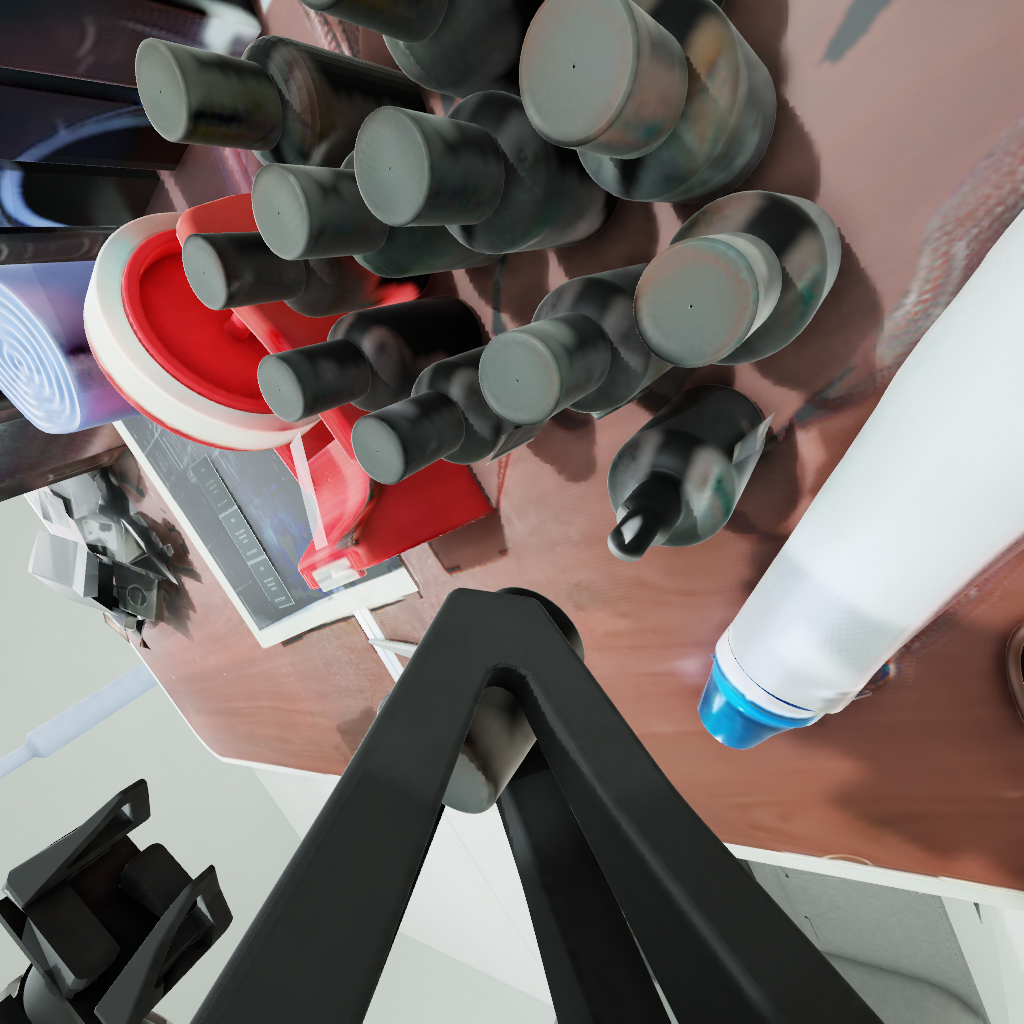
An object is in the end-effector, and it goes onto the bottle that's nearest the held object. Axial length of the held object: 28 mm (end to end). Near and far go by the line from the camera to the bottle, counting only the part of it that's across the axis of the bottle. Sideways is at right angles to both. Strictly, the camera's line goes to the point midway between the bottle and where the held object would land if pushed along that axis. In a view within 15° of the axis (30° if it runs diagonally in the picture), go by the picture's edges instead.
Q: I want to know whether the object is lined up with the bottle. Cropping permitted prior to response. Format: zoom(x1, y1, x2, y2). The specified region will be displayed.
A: zoom(420, 500, 690, 770)
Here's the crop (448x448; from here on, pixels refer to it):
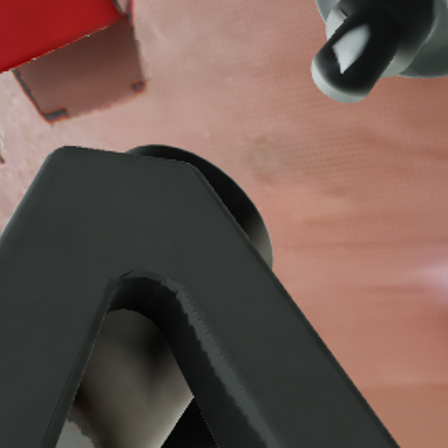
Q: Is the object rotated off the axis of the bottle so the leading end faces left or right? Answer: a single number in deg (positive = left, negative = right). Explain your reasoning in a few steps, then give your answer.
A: Leading end at x=187, y=224
10 mm back along its center line: x=136, y=285
If it were straight, that would be at x=137, y=286
The difference has a component of 1.0 px left
At about 10.31 px/mm, that's 1.0 / 10.31 = 0.1 mm
Its rear end leans asin(0.1 / 10) = 1° that way, so its leading end points right
So: -1
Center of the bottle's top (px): x=341, y=74
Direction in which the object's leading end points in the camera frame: [0.53, -0.42, 0.74]
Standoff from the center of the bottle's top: 38.8 mm
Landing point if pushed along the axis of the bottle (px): x=323, y=58
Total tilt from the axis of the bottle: 1 degree
